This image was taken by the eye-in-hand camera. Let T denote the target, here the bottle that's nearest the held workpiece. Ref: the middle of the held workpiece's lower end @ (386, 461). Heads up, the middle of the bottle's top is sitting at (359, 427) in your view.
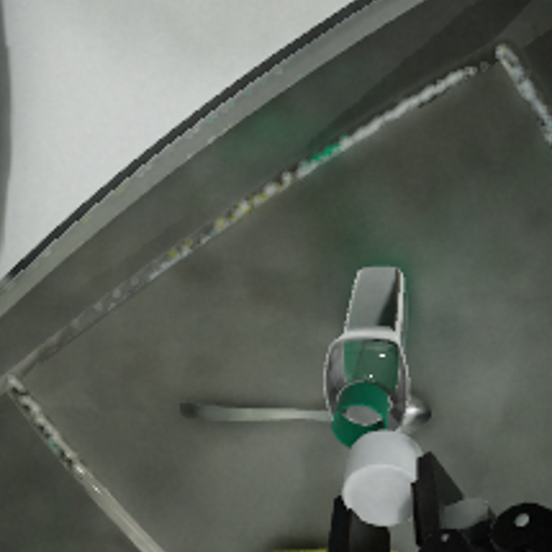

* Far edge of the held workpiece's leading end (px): (381, 489)
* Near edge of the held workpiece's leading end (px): (390, 430)
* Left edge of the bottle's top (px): (331, 423)
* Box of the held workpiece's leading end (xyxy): [348, 429, 424, 490]
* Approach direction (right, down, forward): [0.05, -0.27, 0.96]
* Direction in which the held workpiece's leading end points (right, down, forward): [0.05, -0.25, 0.97]
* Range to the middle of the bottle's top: 20.7 cm
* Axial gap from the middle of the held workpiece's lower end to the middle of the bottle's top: 28.6 mm
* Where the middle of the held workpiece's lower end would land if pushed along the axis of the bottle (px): (390, 412)
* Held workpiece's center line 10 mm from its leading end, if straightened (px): (384, 481)
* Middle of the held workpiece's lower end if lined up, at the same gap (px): (350, 476)
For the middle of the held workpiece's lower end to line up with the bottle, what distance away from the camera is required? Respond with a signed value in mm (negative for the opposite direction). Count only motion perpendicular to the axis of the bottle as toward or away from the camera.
+8.0
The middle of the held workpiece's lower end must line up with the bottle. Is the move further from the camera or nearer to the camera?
Further
